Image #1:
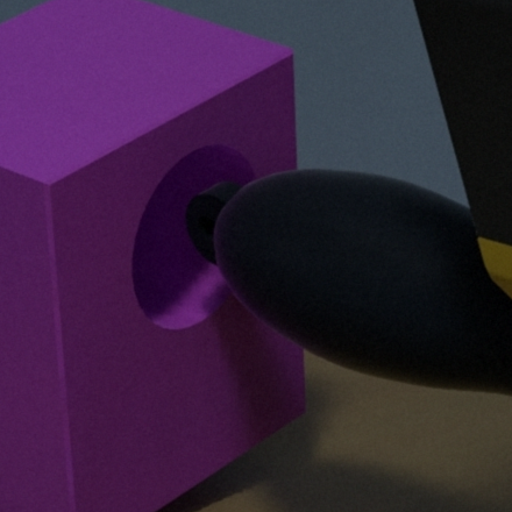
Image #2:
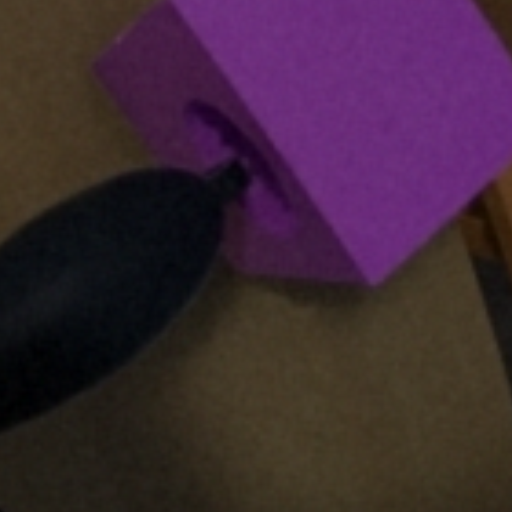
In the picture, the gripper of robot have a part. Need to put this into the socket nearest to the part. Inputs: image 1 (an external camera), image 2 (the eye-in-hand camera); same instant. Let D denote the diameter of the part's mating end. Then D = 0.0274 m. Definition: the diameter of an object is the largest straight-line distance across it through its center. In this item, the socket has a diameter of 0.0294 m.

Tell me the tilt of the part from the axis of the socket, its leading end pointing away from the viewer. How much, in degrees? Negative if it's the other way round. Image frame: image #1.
2
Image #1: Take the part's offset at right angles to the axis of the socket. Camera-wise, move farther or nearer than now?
Farther
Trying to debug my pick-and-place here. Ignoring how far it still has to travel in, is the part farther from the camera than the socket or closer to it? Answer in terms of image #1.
Closer
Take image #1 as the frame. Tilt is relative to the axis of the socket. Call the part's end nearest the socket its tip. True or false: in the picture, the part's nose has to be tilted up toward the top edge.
True
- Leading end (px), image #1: (196, 214)
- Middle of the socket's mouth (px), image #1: (197, 237)
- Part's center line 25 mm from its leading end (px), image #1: (322, 257)
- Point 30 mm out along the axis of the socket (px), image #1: (350, 295)
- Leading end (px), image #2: (242, 167)
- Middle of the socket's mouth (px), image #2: (238, 169)
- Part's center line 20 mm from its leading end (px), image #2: (150, 238)
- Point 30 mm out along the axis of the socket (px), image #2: (101, 275)
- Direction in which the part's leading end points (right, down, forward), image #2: [0.80, -0.57, 0.20]
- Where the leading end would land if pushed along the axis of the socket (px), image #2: (245, 164)
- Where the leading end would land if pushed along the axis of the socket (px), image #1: (193, 213)
